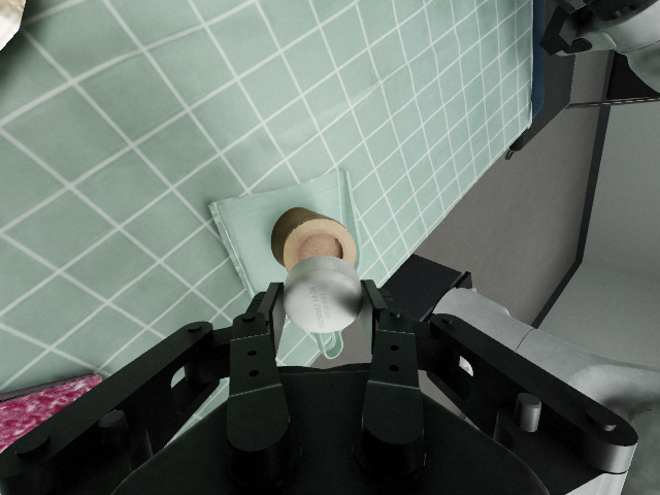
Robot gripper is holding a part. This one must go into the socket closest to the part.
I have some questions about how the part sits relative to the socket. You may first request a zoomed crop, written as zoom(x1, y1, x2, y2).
zoom(240, 170, 420, 350)
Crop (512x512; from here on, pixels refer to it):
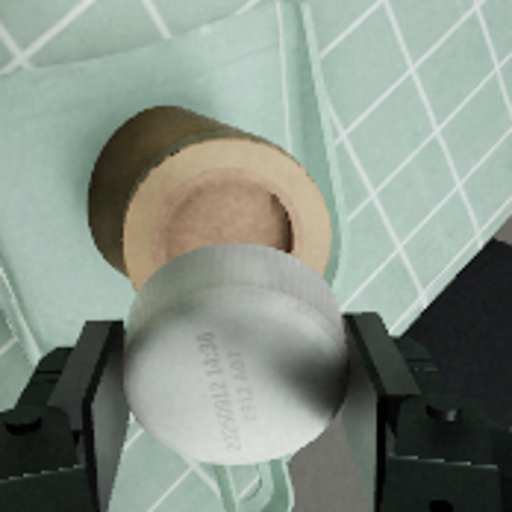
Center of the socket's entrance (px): [227, 242]
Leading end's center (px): [235, 331]
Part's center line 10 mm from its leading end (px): [235, 366]
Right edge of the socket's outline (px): [292, 227]
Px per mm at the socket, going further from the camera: 3.0
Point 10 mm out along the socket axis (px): [230, 252]
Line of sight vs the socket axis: 18°
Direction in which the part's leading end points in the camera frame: [-0.04, -0.52, 0.86]
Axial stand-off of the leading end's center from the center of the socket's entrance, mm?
Hard to tell at this size: roughly 85 to 112 mm. A closer look would help.
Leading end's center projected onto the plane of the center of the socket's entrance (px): [207, 199]
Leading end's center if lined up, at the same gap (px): [266, 396]
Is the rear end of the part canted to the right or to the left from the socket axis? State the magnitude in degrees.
7° left
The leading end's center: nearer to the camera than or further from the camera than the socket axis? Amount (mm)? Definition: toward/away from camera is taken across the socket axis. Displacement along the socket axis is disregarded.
15.3 mm nearer
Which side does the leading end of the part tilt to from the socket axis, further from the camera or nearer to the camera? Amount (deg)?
14° nearer
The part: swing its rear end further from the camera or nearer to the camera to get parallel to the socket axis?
Nearer
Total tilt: 16°
